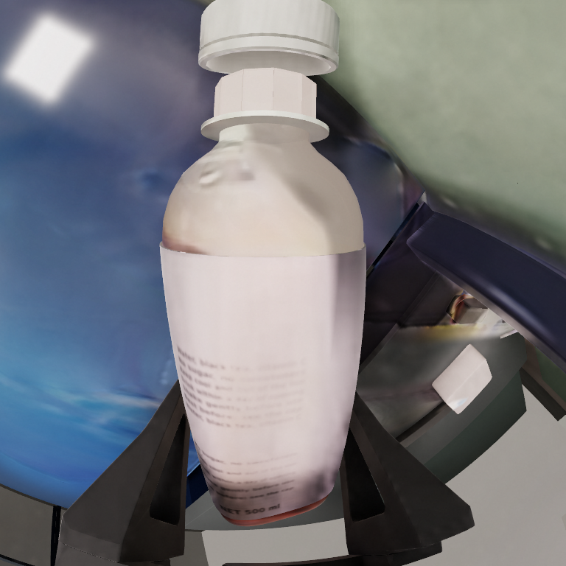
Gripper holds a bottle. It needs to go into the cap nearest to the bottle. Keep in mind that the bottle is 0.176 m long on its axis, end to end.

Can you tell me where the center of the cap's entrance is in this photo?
(268, 65)
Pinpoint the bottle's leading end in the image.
(266, 88)
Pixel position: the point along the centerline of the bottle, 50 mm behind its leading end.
(262, 235)
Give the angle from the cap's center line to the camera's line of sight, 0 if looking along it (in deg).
78°
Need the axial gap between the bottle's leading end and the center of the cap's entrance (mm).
5.3 mm
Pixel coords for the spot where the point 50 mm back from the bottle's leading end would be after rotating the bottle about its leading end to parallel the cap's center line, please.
(262, 227)
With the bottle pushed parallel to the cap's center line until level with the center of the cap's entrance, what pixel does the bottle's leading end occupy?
(267, 73)
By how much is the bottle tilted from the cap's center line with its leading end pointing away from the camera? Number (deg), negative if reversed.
15
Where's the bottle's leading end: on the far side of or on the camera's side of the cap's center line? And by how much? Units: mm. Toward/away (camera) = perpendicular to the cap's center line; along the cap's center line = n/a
far side, 14.2 mm
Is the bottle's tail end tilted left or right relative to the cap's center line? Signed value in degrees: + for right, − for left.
0
